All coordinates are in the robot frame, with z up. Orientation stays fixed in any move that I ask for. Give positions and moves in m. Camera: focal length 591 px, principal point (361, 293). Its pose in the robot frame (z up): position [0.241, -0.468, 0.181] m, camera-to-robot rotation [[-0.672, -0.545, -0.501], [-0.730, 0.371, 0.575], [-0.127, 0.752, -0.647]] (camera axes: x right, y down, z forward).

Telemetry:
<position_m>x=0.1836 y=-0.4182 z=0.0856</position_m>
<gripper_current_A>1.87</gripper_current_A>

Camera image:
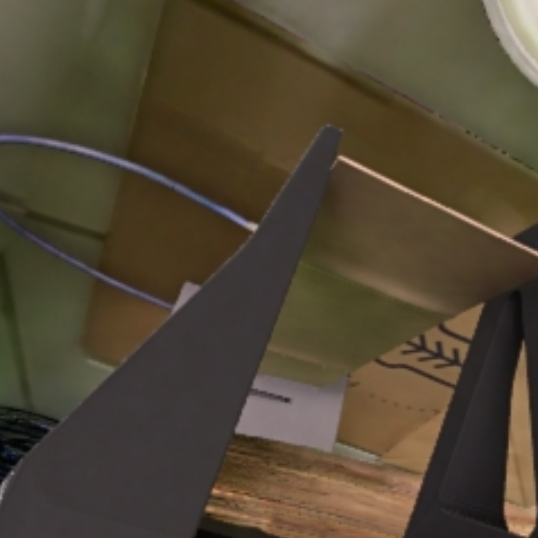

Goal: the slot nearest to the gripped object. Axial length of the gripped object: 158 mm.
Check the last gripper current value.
1.87 A
